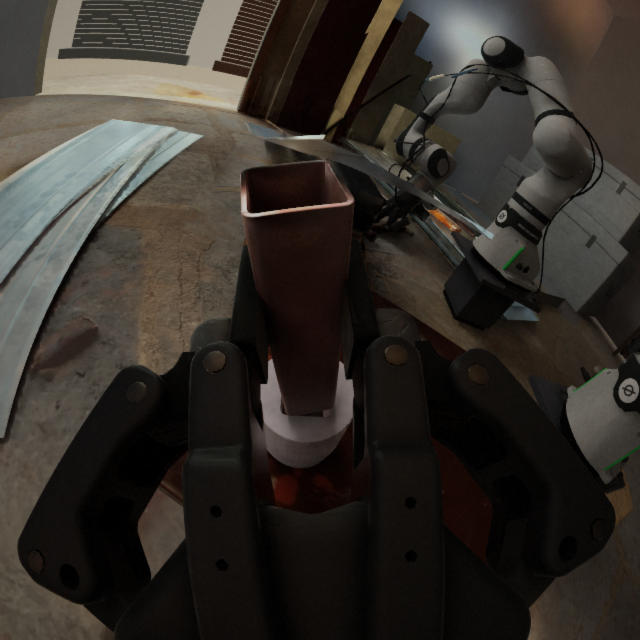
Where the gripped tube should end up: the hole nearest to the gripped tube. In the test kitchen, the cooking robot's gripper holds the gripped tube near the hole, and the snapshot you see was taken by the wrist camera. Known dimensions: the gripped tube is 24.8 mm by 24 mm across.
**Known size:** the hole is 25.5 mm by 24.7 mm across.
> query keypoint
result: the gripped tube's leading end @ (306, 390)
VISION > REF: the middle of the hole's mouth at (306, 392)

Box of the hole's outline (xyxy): [279, 368, 331, 417]
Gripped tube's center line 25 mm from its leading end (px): (304, 365)
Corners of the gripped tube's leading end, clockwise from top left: (278, 372), (324, 364), (336, 408), (286, 417)
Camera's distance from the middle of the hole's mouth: 15.9 cm
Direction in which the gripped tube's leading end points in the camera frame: [0.00, 0.61, 0.79]
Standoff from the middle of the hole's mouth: 2 mm
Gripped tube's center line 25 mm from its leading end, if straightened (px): (310, 365)
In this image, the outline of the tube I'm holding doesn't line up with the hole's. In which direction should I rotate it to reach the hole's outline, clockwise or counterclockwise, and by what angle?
Clockwise, 13°.
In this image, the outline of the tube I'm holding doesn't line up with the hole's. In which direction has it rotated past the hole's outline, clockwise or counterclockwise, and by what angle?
Counterclockwise, 13°.
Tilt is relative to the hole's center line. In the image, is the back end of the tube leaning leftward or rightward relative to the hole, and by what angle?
Leftward, 6°
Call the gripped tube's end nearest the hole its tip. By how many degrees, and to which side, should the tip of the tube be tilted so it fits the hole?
6° to the left
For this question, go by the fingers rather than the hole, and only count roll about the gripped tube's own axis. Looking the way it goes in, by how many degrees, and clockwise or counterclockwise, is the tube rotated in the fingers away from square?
It's rotated 8° counterclockwise away from square.
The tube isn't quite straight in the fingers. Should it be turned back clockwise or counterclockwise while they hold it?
It should be turned back clockwise, 8 degrees.
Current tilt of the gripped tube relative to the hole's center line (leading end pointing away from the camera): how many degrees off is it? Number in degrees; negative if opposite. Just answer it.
1
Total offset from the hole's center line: 0 mm
